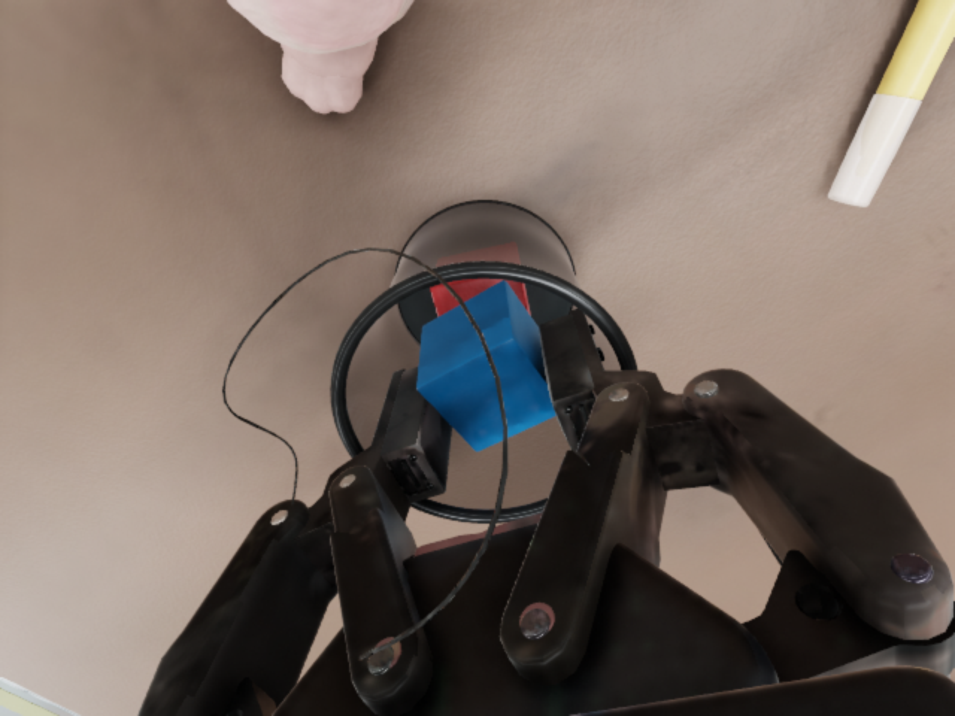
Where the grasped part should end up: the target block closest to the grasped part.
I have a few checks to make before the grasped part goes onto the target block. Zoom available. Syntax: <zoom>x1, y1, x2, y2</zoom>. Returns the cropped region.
<zoom>390, 220, 630, 460</zoom>
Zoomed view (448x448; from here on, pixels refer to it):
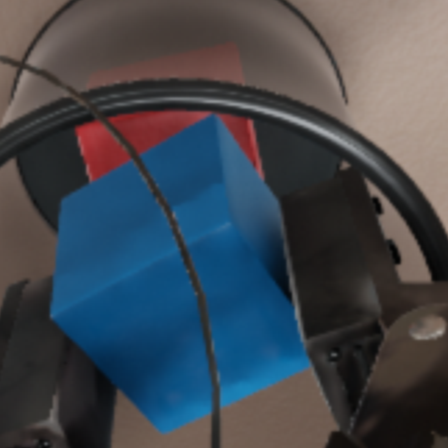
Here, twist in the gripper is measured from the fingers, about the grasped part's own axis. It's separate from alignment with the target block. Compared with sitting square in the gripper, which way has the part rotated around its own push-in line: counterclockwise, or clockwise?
It has rotated counterclockwise, by 11 degrees.
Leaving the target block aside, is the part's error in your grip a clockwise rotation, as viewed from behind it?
No
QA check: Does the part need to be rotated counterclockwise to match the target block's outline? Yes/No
No
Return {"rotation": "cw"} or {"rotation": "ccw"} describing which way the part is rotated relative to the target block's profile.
{"rotation": "ccw"}
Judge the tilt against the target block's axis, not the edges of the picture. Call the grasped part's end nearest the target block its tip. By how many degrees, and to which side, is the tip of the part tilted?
3° to the left
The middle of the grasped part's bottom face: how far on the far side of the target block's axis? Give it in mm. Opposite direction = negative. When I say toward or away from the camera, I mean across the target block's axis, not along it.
-0.4
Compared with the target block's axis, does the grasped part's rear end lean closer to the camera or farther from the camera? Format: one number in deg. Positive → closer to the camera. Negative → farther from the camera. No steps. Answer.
-8
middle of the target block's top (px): (176, 187)
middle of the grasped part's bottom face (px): (184, 218)
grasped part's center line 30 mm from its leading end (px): (192, 320)
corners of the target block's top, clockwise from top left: (73, 127), (243, 91), (274, 243), (116, 274)
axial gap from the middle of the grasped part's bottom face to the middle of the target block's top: 15.1 mm
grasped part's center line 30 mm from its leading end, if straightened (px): (183, 299)
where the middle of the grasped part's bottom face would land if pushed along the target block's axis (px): (184, 185)
